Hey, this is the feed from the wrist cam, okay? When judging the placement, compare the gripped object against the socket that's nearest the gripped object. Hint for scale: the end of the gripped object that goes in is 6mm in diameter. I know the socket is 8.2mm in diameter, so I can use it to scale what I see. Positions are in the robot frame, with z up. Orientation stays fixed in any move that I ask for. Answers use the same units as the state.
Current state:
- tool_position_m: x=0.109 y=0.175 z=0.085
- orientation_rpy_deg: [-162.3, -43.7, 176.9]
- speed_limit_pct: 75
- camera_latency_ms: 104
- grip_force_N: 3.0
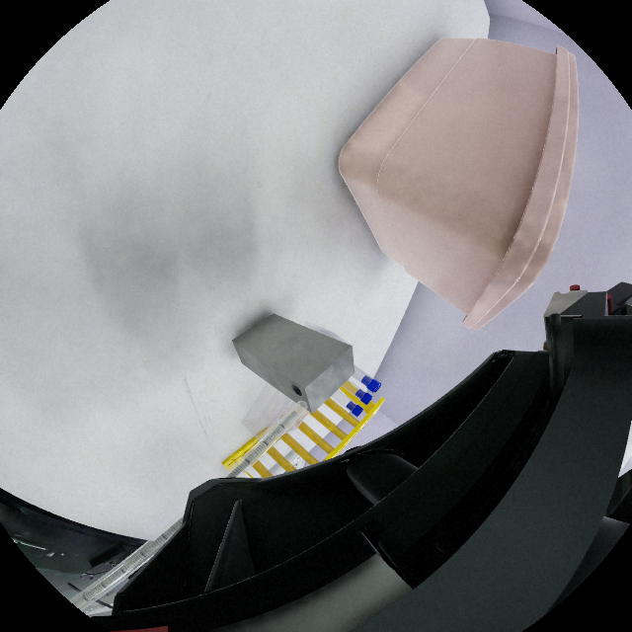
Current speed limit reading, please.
75%
